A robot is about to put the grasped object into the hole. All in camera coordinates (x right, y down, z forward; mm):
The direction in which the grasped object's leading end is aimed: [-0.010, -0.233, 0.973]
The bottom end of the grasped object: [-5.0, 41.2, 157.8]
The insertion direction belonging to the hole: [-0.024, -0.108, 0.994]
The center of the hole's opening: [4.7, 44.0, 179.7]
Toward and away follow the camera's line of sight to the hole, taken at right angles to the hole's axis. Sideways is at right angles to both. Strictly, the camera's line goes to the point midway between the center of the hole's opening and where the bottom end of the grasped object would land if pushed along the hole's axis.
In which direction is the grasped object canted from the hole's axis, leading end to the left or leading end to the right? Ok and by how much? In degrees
1° right
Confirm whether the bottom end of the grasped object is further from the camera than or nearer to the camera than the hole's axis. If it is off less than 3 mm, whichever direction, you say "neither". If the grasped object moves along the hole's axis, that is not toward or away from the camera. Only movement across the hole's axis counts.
Nearer
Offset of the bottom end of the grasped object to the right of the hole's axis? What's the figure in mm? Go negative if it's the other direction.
-10
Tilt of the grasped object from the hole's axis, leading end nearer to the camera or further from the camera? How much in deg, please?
7° nearer
